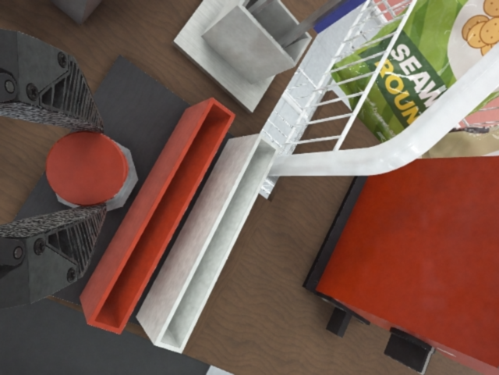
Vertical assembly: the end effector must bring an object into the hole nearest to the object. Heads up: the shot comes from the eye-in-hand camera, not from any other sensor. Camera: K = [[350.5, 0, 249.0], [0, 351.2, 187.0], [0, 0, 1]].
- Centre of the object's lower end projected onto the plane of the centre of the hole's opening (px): (95, 168)
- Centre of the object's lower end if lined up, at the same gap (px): (102, 174)
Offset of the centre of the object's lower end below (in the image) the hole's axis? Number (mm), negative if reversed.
-4
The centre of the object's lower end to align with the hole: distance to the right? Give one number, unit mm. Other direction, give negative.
0
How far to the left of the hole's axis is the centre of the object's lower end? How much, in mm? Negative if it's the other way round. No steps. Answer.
0
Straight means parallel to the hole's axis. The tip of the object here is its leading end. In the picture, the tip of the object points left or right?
right
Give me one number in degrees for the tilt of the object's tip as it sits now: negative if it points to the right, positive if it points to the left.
-21°
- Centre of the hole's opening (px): (96, 174)
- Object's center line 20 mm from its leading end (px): (93, 168)
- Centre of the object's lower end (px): (101, 168)
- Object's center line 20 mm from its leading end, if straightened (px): (106, 168)
